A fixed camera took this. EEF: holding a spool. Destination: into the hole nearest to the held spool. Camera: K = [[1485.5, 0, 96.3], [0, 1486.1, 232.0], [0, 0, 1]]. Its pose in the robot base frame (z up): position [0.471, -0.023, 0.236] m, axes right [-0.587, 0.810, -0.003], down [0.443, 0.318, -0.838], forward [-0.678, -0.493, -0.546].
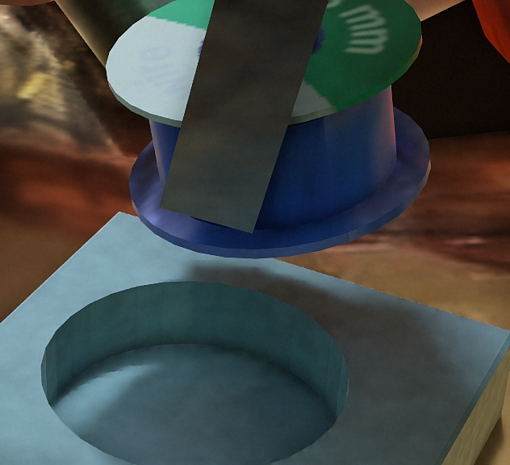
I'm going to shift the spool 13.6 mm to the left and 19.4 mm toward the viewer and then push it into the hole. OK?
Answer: Not yet. Tilt the spool's tail end 10.0 deg to the right, pivoting on its bottom. Then make that move, and slide it straight in.

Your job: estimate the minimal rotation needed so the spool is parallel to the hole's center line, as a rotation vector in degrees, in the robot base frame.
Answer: [-8, -6, 0]

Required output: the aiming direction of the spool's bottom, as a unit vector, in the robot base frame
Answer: [-0.10, 0.14, -0.98]

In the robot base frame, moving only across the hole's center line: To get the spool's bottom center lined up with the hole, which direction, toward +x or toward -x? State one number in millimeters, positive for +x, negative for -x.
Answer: +23.6
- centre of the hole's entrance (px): (194, 369)
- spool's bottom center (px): (277, 172)
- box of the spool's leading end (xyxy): [130, 98, 429, 258]
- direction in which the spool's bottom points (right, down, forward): [0.18, 0.82, 0.54]
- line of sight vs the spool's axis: 58.5 deg
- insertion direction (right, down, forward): [0.00, 0.84, 0.55]
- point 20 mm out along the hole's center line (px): (197, 283)
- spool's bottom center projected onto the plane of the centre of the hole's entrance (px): (267, 313)
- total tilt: 10.1 deg
